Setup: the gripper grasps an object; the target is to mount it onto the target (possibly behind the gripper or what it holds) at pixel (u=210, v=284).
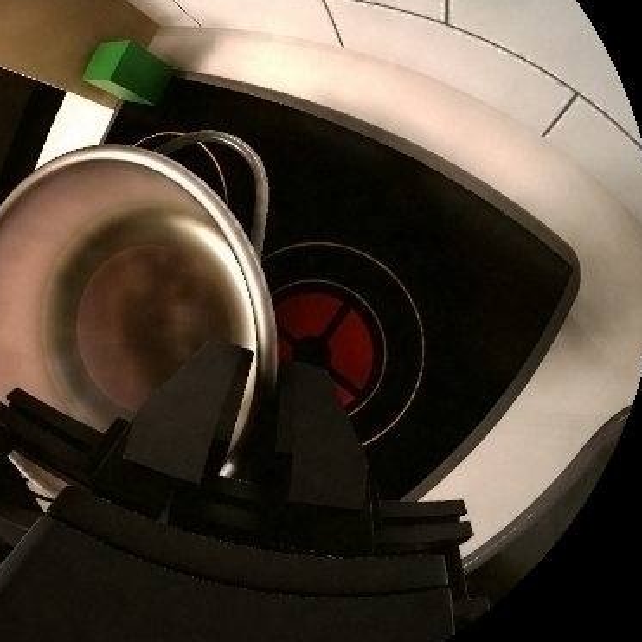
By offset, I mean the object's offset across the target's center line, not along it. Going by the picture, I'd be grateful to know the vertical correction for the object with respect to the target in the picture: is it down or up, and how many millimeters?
Up, 18.6 mm

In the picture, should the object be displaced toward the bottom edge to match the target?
No

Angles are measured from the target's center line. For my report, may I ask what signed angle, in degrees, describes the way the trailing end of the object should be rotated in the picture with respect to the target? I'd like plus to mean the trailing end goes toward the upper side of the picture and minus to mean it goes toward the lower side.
-2°

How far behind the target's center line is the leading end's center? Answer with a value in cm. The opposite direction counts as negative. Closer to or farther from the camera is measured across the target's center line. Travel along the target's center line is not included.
1.93

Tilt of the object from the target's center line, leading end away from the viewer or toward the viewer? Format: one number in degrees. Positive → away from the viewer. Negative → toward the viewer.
18

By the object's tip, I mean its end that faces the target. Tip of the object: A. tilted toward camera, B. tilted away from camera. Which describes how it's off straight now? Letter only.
B
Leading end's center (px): [144, 332]
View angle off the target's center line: 34°
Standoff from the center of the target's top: 2.67 cm
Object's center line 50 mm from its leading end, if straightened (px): [39, 346]
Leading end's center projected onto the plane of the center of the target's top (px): [182, 325]
